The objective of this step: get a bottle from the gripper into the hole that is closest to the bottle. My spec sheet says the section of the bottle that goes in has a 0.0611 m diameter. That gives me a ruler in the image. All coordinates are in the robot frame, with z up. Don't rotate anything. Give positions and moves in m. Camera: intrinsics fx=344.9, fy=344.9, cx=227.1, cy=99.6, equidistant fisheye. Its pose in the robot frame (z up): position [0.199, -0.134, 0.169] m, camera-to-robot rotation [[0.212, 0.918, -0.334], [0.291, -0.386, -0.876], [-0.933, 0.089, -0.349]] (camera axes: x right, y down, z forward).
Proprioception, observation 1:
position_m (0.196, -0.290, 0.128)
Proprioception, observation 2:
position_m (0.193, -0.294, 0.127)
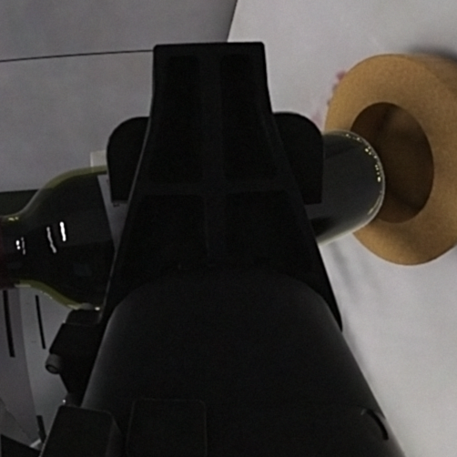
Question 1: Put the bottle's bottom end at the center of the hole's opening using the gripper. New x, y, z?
(0.192, -0.266, 0.122)
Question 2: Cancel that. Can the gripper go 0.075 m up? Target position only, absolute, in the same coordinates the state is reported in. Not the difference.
(0.193, -0.294, 0.202)
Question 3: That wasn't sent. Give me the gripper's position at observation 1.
(0.196, -0.290, 0.128)
